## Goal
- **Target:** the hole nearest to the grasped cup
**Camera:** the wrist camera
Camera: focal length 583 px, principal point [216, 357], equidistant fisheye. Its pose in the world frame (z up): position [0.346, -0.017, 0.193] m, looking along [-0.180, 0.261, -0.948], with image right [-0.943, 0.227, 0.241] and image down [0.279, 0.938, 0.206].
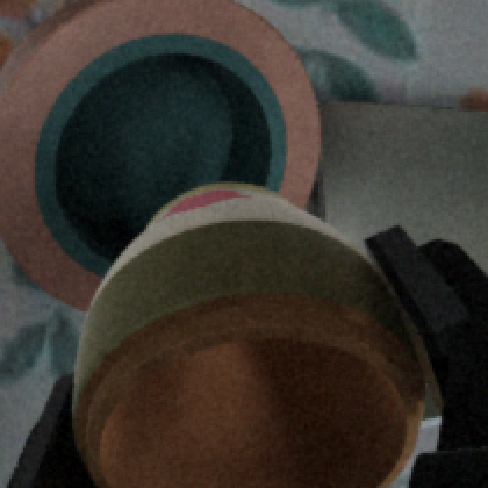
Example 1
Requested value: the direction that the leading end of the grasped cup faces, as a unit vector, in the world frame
[-0.26, -0.43, -0.86]

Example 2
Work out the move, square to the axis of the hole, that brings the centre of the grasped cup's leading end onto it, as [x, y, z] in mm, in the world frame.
[0.9, -13.0, 6.1]

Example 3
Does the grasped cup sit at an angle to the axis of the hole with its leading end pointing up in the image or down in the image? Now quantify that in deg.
4 deg up

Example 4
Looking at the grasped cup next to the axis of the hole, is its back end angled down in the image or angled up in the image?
Down

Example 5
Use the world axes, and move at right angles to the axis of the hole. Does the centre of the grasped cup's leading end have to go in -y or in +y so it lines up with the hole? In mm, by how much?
13 mm -y

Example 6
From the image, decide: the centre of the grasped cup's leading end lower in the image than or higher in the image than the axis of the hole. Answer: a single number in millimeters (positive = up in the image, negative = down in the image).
-14

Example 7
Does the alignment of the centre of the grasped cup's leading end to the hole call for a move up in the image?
Yes

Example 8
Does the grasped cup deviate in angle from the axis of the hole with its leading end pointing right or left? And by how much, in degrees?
20 deg right

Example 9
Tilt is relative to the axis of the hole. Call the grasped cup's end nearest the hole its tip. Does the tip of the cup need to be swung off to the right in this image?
No.

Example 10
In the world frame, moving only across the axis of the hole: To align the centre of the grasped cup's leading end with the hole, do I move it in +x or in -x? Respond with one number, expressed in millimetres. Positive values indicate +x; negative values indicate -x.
1

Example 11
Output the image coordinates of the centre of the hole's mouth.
[169, 166]

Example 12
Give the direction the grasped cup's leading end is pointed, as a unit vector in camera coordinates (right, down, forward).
[-0.07, -0.65, 0.75]

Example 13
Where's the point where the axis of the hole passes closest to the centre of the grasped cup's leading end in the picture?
[216, 206]

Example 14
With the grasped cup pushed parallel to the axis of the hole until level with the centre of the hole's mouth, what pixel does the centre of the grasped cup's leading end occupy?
[180, 215]

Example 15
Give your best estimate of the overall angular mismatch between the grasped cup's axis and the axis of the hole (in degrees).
20
